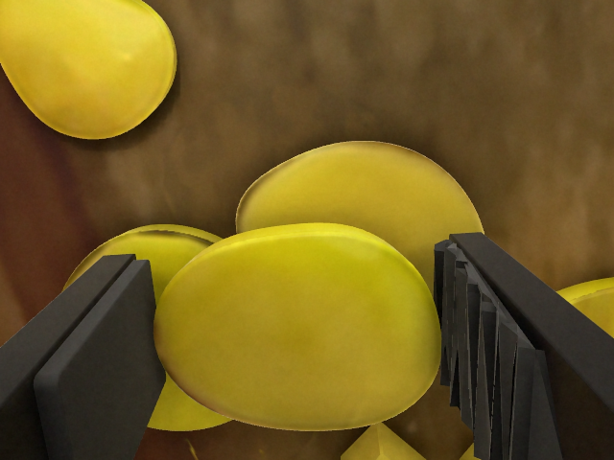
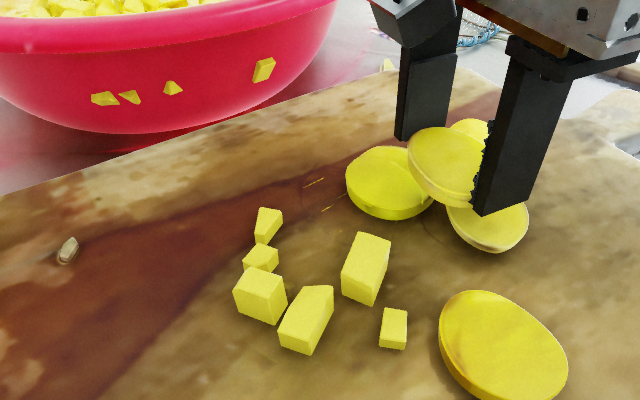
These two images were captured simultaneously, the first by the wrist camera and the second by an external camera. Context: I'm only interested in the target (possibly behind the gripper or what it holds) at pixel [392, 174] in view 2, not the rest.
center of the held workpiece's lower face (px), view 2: (449, 173)
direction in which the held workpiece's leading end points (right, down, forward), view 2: [0.01, 0.75, 0.66]
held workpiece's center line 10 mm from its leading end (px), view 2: (452, 157)
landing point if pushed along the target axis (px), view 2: (443, 201)

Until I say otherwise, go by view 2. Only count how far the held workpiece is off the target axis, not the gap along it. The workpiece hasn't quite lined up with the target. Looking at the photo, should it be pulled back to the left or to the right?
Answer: It should be pulled back to the left.

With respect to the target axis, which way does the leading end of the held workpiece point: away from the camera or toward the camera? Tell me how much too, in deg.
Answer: toward, 1°

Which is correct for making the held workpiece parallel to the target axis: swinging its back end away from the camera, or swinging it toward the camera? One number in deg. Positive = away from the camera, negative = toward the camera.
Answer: -1
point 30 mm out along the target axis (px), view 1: (144, 406)
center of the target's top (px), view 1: (172, 338)
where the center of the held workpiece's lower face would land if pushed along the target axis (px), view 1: (296, 281)

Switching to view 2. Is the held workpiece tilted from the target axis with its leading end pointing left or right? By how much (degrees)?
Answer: 0°

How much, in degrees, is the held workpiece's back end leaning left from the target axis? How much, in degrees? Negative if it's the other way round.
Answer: 0
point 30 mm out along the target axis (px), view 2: (397, 131)
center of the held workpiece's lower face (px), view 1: (298, 316)

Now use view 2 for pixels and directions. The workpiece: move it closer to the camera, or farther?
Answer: Farther

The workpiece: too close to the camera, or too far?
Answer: Too close
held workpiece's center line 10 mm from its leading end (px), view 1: (299, 337)
